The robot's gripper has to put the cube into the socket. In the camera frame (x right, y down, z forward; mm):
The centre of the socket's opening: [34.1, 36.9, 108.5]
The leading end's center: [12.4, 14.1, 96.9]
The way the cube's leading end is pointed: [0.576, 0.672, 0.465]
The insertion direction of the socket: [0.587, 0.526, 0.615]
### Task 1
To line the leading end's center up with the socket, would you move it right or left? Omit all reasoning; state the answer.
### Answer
right
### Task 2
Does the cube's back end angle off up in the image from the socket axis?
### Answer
yes
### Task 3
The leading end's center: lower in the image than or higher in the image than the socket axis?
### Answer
higher
